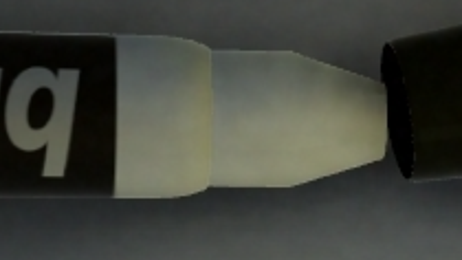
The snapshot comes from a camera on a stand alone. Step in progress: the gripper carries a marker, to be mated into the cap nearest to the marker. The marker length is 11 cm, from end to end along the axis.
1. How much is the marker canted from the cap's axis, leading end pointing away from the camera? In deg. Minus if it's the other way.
-5
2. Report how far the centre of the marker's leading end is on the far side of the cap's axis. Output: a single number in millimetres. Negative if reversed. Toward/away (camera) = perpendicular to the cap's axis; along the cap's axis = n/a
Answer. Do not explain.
1
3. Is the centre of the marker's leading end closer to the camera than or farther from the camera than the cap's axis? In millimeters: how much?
1 mm farther
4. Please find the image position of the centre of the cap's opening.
[399, 111]
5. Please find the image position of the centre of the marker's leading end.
[383, 121]
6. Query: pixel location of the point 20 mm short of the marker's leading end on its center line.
[195, 117]
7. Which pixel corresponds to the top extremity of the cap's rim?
[388, 42]
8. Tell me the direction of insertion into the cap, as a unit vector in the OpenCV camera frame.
[0.96, -0.17, 0.20]
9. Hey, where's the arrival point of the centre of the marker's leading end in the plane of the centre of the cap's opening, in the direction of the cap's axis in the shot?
[398, 118]
